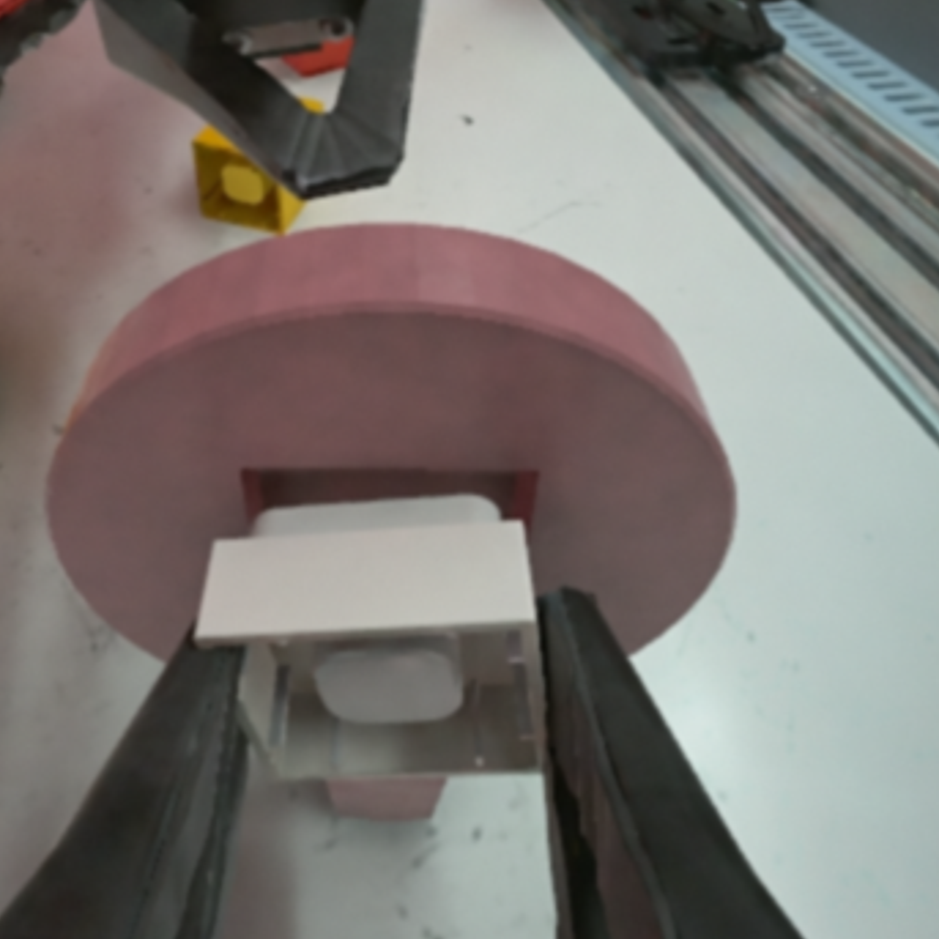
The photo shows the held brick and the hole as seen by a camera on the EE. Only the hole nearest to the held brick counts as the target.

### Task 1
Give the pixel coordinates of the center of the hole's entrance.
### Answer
[388, 555]
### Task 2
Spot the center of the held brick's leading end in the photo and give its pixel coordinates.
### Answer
[389, 569]
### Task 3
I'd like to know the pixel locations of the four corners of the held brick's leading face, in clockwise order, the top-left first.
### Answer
[247, 507], [496, 489], [515, 624], [300, 635]
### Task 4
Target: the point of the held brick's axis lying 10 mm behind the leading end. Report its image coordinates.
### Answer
[388, 664]
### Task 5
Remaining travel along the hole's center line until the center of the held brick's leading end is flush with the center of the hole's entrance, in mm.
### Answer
3 mm
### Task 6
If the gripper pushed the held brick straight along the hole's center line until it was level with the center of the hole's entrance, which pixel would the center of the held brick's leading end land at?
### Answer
[389, 548]
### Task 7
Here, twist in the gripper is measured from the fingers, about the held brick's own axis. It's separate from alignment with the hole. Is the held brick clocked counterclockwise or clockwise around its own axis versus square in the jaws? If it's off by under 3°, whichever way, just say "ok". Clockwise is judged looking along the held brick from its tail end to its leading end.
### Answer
Counterclockwise
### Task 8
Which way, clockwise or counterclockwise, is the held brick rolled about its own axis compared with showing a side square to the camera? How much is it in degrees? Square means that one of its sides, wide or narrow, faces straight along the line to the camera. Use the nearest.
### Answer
9° counterclockwise
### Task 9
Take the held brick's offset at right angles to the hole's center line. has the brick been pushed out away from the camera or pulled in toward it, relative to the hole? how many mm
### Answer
pulled in toward the camera, 2 mm
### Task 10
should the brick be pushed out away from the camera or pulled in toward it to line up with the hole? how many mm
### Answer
pushed out away from the camera, 2 mm
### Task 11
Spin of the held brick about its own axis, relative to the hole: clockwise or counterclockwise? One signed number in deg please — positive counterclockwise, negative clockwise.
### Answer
9
